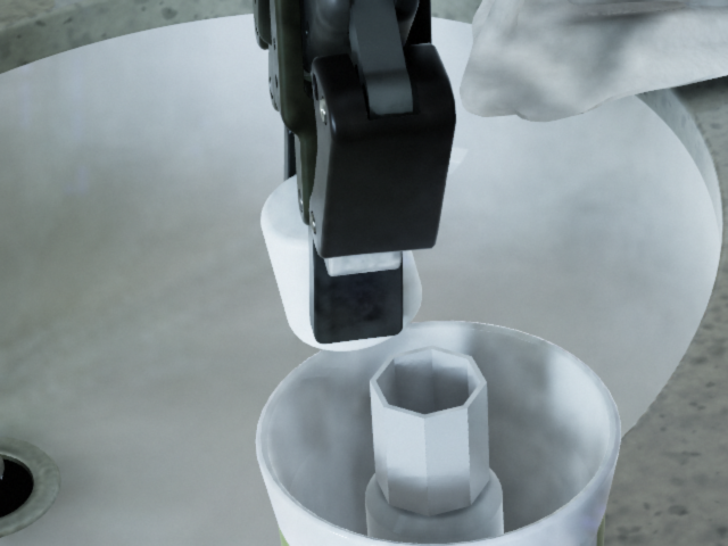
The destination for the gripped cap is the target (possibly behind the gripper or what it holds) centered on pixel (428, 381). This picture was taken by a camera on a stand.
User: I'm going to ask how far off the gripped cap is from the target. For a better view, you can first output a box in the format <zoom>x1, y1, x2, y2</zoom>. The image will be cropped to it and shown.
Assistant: <zoom>150, 156, 540, 546</zoom>
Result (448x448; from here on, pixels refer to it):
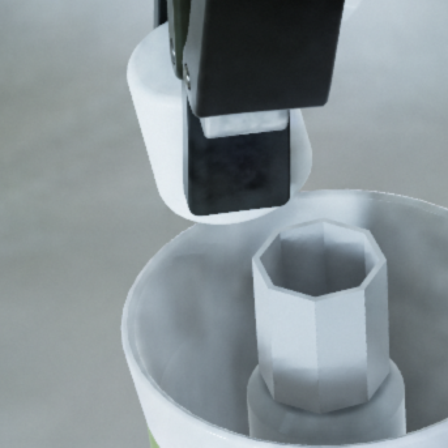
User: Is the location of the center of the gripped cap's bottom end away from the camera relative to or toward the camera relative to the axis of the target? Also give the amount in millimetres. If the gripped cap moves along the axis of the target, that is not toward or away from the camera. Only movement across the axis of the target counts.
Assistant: Away, 12.0 mm
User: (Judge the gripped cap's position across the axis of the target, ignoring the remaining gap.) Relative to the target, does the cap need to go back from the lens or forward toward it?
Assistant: Forward toward the lens, 12.0 mm.
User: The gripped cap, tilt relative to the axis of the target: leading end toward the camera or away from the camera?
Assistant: Away
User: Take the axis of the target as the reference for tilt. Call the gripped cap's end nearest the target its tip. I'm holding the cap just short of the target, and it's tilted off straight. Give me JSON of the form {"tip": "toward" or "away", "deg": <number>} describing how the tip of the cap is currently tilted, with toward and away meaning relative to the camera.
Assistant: {"tip": "away", "deg": 2.4}
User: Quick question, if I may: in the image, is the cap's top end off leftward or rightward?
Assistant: It is off 9.2° leftward.
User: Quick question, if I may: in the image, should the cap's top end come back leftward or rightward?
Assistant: It should come back 9.2° rightward.
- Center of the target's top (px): (319, 258)
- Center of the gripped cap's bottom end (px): (236, 176)
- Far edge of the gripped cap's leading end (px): (234, 127)
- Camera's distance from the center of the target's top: 67.7 cm
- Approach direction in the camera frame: [0.05, 0.81, 0.59]
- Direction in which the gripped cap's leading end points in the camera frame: [0.21, 0.76, 0.61]
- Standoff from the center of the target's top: 14.6 mm
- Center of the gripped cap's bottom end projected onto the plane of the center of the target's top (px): (240, 229)
